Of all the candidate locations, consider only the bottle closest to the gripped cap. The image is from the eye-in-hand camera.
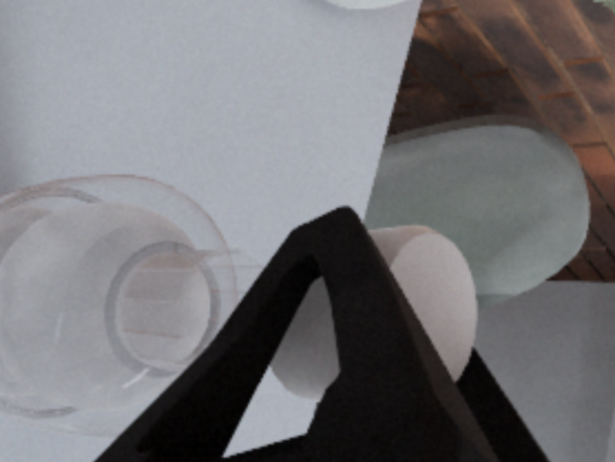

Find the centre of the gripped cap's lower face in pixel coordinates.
(323, 318)

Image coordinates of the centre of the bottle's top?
(230, 314)

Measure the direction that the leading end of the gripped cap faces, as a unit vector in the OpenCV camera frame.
[-0.77, 0.03, 0.64]

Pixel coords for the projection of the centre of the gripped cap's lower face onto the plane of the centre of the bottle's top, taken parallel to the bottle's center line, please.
(241, 313)

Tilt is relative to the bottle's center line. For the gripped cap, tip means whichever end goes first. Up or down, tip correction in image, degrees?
Up 3.5°

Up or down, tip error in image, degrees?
Down 3.5°

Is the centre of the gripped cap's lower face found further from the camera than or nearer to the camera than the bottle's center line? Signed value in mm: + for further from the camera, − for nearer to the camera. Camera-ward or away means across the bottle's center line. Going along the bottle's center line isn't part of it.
4

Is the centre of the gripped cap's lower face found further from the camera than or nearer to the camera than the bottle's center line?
further
